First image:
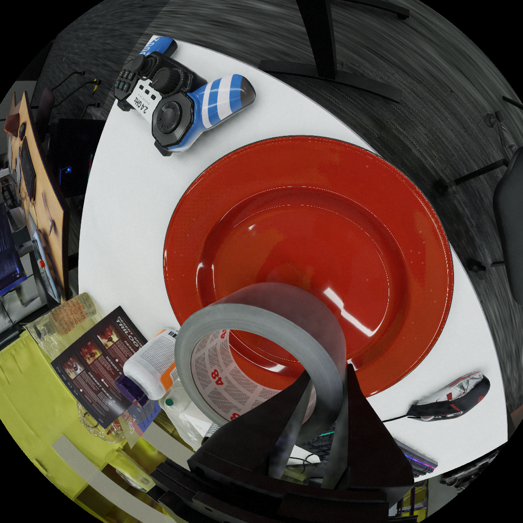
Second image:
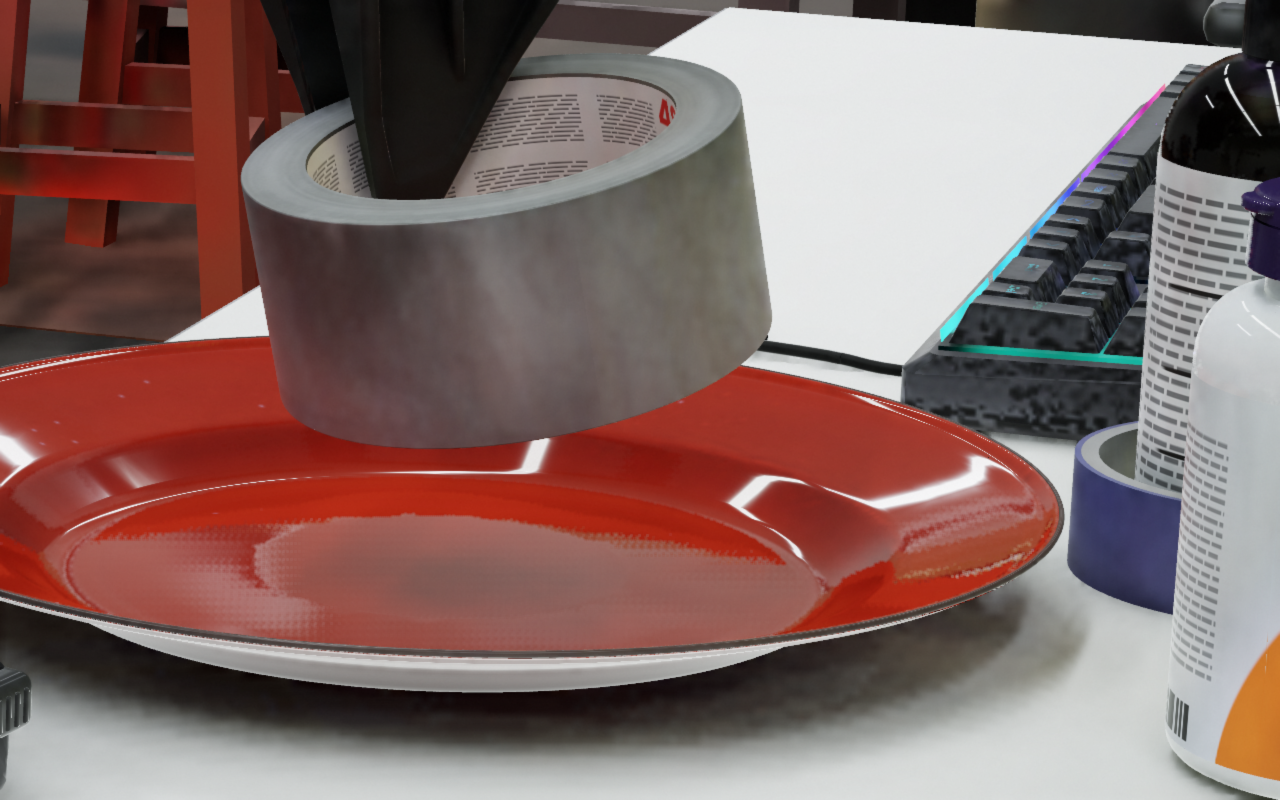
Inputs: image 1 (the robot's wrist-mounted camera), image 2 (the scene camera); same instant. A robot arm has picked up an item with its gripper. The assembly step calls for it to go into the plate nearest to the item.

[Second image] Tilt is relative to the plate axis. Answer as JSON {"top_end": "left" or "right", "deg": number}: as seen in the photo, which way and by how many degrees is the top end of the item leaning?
{"top_end": "left", "deg": 11}
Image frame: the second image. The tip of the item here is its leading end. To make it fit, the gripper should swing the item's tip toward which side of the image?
Left
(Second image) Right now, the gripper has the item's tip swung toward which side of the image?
Right
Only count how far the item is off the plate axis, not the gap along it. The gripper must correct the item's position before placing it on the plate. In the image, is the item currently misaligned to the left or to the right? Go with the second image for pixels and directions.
To the right
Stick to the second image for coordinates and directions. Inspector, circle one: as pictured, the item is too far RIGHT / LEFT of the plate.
Right
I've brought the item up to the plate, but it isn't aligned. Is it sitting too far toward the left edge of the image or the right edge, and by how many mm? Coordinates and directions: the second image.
The right edge, 16.1 mm
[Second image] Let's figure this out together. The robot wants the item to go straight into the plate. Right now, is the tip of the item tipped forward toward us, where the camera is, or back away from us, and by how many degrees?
Back away from us, 8 degrees.
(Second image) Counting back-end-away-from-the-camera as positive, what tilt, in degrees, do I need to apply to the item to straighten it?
8 degrees
